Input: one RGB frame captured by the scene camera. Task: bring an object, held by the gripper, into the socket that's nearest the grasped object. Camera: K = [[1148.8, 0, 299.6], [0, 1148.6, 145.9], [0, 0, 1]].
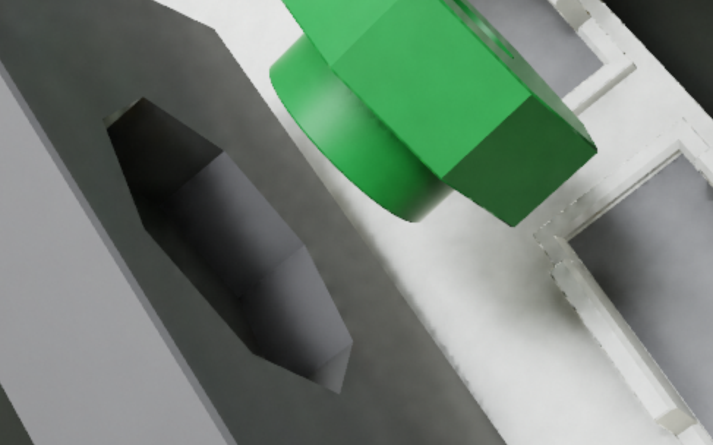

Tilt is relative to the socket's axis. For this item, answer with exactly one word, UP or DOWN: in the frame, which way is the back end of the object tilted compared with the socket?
UP

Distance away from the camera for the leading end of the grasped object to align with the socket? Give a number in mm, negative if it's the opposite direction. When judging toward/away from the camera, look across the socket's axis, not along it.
+0.4
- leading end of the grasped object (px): (345, 143)
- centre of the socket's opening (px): (236, 237)
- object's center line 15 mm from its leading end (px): (428, 63)
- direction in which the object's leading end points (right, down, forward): [-0.69, 0.68, 0.23]
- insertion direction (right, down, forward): [-0.75, 0.62, 0.22]
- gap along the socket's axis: 19.8 mm
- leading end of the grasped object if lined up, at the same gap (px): (348, 146)
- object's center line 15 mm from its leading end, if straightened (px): (435, 70)
